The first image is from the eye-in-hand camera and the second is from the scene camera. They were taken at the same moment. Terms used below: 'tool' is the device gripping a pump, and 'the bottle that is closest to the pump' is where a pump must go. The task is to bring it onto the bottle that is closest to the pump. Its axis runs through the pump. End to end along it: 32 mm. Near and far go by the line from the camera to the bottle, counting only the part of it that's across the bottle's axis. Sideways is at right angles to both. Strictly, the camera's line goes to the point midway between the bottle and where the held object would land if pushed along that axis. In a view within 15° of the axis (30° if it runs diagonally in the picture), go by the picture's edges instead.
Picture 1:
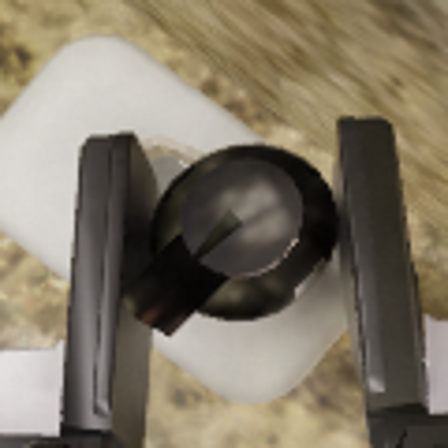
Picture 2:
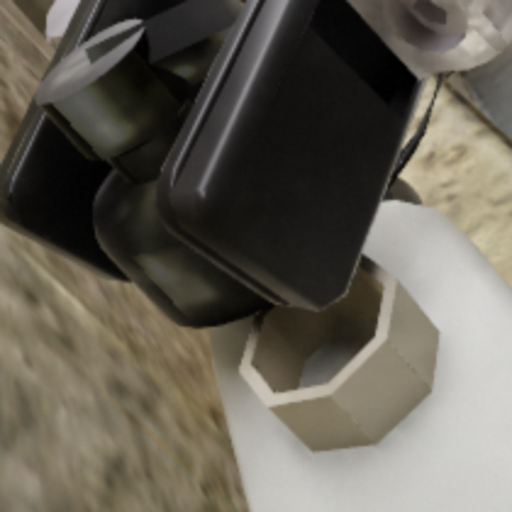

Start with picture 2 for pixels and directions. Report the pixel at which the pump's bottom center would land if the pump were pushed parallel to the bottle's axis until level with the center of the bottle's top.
(266, 268)

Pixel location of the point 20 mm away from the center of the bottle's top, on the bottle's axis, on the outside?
(202, 200)

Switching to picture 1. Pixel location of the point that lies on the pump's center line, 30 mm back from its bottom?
(241, 215)

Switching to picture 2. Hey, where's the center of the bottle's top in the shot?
(316, 326)

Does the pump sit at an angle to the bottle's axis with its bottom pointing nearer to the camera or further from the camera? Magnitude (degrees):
0°

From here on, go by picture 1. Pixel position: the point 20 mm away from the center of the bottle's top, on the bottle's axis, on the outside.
(141, 174)

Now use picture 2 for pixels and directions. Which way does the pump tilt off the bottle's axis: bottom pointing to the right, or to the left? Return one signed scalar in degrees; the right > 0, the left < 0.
-1

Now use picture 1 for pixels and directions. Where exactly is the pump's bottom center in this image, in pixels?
(246, 239)

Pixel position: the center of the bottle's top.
(158, 199)

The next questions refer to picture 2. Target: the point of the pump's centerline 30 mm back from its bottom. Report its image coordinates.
(90, 63)

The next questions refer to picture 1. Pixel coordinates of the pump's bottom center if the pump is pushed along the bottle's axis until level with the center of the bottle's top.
(246, 242)

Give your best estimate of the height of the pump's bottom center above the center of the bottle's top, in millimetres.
3 mm

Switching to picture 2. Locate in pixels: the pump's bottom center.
(251, 252)

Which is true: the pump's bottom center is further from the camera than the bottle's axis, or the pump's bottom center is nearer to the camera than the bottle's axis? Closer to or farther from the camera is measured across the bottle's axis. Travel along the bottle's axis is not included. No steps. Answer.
Further

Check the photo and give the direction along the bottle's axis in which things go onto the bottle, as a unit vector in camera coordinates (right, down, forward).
[0.57, 0.69, 0.44]
